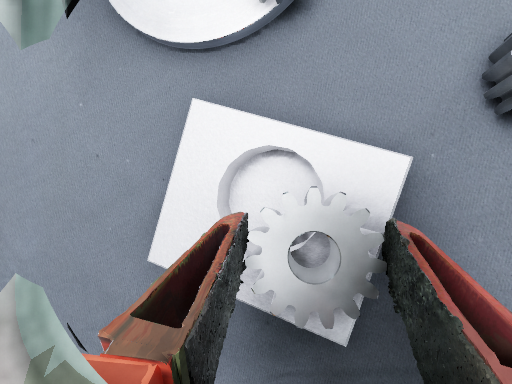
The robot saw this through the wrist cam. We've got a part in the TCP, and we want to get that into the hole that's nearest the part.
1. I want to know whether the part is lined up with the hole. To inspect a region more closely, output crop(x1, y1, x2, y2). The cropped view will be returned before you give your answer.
crop(140, 74, 450, 384)
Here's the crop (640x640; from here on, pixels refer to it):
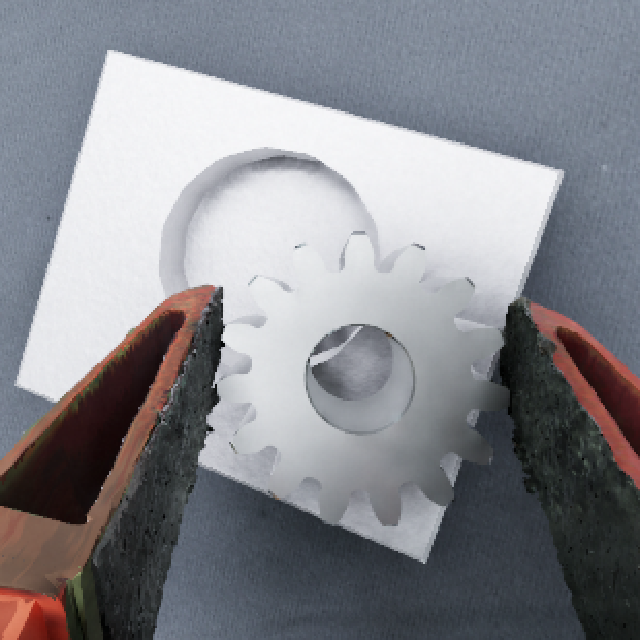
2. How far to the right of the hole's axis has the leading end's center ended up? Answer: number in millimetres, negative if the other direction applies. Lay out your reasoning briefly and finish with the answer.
Leading end at [350, 358], hole at [264, 261]
Gap along the axis ≈ 5.8 mm
Pushed straight in, it lands at [354, 352]
Its miss has a component of 89.3 px to the right
Scale that way ≈ 5.12 px/mm
Offset = 89.3 / 5.12 = 17.4 mm
Final answer: 17.4
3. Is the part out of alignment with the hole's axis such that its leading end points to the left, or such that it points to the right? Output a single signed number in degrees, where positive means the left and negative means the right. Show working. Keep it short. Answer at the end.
Leading end at [350, 358]
20 mm back along its center line: [357, 373]
If it were straight, that would be at [337, 382]
The difference has a component of 19.4 px to the right
At about 6.65 px/mm, that's 19.4 / 6.65 = 2.9 mm
Its tail end leans asin(2.9 / 20) = 8° that way, so its leading end points to the left
Final answer: 8
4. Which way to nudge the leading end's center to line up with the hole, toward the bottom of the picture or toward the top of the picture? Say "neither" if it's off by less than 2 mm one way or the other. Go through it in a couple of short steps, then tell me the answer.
Leading end at [350, 358], hole at [264, 261]
Gap along the axis ≈ 5.8 mm
Pushed straight in, it lands at [354, 352]
Its miss has a component of 88.2 px toward the bottom of the picture
Scale that way ≈ 5.15 px/mm
Offset = 88.2 / 5.15 = 17.1 mm
Final answer: up
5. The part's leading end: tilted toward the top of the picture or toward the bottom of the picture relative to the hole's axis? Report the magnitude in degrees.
down, 4°
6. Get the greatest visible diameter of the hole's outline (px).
228 px
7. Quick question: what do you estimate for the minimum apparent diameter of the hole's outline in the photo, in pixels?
221 px
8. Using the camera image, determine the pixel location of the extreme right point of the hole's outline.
[382, 263]
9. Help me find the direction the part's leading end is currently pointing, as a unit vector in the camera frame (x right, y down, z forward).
[0.12, 0.06, 0.99]
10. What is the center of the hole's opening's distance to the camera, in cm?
12.8 cm
